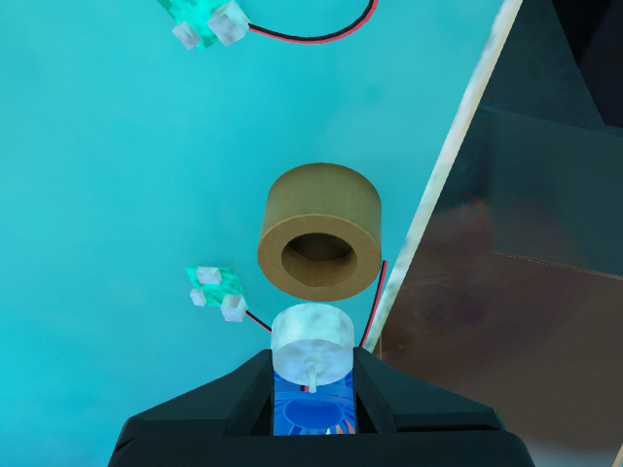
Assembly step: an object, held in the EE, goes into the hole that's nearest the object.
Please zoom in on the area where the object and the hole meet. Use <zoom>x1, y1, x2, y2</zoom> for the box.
<zoom>190, 170, 480, 460</zoom>
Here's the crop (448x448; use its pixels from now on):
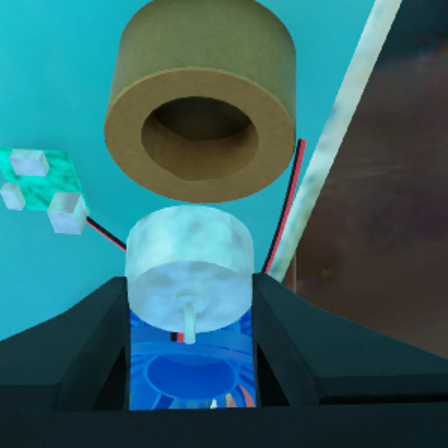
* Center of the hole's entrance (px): (199, 140)
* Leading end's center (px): (189, 245)
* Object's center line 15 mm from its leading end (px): (189, 312)
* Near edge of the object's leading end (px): (193, 204)
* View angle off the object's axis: 52°
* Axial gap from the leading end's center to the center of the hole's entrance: 28 mm
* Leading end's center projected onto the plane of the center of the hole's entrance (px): (199, 141)
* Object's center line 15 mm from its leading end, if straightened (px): (183, 311)
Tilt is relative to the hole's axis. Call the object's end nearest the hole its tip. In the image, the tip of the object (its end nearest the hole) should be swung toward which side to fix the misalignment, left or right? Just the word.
right
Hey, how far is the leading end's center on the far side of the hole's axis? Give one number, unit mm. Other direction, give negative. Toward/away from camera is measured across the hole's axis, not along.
0
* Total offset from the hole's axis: 0 mm
